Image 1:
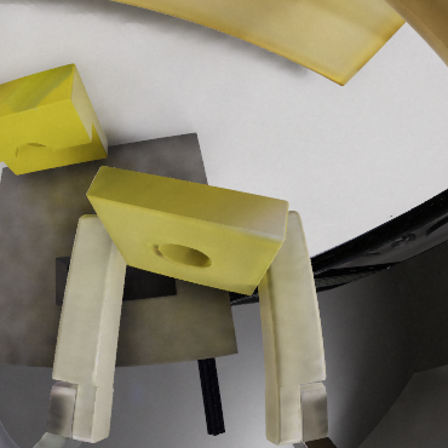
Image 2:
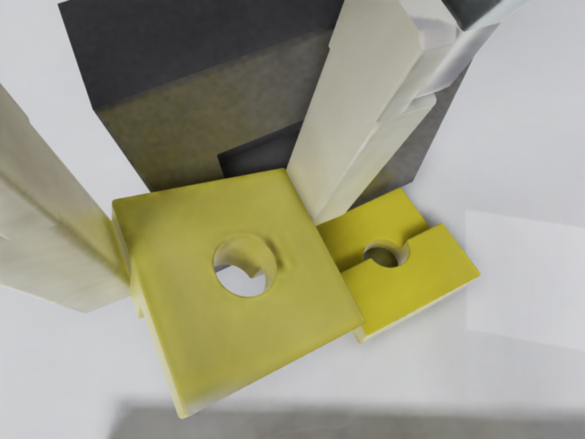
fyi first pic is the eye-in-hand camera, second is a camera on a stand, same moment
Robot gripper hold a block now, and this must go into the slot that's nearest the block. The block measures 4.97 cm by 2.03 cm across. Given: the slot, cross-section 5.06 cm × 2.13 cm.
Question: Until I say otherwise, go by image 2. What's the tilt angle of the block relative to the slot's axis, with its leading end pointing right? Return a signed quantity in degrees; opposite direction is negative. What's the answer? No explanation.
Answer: 2

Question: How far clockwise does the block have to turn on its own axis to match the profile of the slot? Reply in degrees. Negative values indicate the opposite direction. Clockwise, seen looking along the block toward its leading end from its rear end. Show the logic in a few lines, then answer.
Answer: Across its leading end, its midline runs from [110, 219] to [273, 185]
Matched to the slot, that would run from [118, 235] to [279, 168]
So it's rolled about 23° clockwise
So: -23

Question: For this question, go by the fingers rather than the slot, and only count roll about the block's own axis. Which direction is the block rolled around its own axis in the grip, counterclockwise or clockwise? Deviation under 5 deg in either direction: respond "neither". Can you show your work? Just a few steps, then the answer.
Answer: Across its leading end, its midline runs from [110, 219] to [273, 185]
Square in the fingers, that would run from [114, 230] to [278, 173]
So it's rolled about 16° clockwise
So: Clockwise

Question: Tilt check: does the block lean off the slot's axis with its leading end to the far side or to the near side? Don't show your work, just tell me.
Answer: Near side
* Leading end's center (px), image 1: [194, 257]
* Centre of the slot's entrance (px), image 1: [111, 276]
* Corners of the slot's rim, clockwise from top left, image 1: [55, 257], [170, 243], [177, 294], [55, 305]
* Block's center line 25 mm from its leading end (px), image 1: [192, 228]
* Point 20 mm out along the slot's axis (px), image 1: [96, 264]
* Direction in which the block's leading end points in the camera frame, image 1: [0.12, 0.55, 0.82]
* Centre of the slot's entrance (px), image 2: [301, 144]
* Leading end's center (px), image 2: [201, 200]
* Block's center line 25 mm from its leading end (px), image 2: [235, 277]
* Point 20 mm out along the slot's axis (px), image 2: [333, 195]
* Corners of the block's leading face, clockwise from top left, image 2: [110, 199], [285, 166], [263, 201], [110, 237]
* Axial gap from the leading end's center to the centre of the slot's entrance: 2.8 mm
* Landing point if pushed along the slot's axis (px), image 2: [198, 193]
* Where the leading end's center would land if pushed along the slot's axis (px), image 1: [194, 259]
